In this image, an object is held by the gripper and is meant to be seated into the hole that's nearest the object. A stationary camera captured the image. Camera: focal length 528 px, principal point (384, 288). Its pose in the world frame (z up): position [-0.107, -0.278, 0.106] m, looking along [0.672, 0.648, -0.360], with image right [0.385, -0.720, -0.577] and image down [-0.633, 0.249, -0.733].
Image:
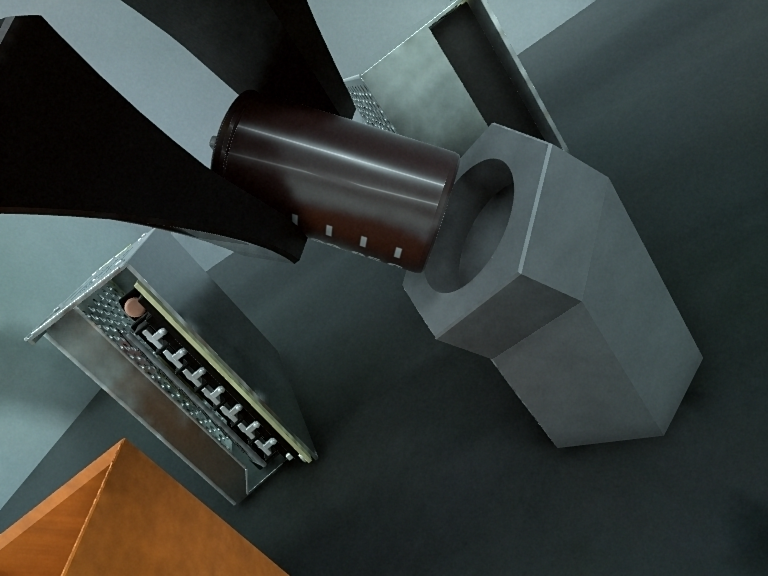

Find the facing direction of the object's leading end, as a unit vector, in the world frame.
[0.15, -0.63, -0.76]
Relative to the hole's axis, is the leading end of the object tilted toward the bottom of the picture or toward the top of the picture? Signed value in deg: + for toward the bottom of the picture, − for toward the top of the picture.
-8
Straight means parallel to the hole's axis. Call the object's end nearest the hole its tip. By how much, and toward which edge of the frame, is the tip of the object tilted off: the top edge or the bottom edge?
8° toward the top edge
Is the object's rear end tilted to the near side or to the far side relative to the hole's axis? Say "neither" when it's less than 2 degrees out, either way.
Far side
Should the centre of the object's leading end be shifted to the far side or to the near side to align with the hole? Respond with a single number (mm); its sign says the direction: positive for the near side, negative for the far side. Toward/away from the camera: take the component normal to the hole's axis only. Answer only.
-0.3
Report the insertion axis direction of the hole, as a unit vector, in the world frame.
[0.39, -0.28, -0.88]
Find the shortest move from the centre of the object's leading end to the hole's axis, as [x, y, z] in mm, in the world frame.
[0.3, 0.1, 0.1]
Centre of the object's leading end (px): (442, 215)
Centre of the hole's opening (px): (464, 225)
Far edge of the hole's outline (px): (436, 212)
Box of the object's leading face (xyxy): [422, 155, 462, 274]
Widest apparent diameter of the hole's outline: 146 px
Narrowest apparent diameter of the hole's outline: 70 px
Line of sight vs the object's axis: 89 degrees
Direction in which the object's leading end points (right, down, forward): [0.95, 0.31, -0.04]
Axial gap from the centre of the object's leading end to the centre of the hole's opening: 6.5 mm
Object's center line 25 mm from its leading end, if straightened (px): (345, 170)
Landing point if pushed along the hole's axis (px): (464, 226)
